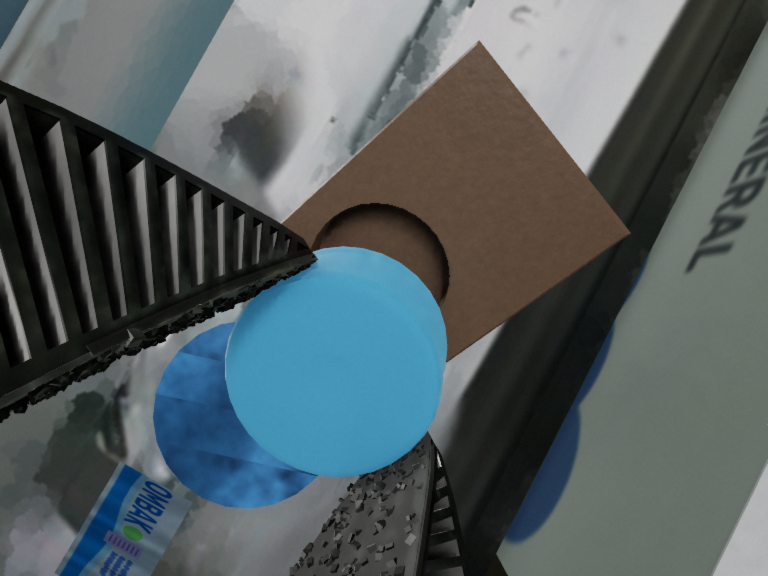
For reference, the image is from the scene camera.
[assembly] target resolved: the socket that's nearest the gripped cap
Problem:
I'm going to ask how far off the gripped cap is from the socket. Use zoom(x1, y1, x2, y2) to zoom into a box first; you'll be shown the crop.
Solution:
zoom(230, 110, 640, 520)
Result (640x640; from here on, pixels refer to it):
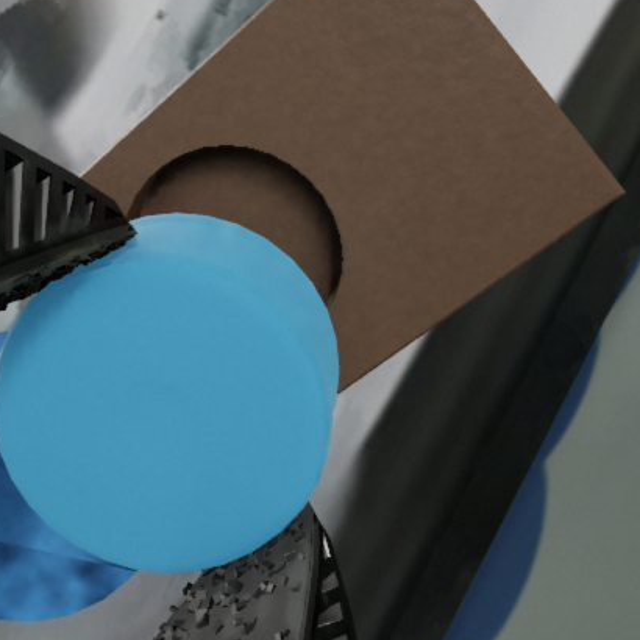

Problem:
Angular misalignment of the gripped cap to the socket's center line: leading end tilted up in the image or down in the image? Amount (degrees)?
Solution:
Down, 3°

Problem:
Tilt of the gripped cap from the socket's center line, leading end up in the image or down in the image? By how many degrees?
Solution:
Down, 3°

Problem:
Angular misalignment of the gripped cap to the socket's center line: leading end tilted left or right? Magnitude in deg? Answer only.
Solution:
Left, 4°

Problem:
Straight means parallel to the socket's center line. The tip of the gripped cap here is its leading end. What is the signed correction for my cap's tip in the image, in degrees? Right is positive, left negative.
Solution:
4°

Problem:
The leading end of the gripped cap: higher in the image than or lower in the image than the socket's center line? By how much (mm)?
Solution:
Higher, 3 mm

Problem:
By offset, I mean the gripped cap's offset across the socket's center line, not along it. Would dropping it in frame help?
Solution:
Yes

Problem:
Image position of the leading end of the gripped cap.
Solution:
(184, 364)

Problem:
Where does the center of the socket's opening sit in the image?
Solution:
(229, 257)

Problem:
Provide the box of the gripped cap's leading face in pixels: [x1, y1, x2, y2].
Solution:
[34, 213, 338, 501]

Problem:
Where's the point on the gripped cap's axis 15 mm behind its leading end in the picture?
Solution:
(157, 421)

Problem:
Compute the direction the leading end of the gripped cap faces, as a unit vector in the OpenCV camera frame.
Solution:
[0.11, -0.26, 0.96]

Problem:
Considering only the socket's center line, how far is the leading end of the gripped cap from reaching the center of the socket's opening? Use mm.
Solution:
51 mm

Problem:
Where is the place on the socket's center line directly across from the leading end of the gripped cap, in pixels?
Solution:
(142, 388)

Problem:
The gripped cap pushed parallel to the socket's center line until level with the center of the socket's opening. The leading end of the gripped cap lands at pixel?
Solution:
(259, 239)
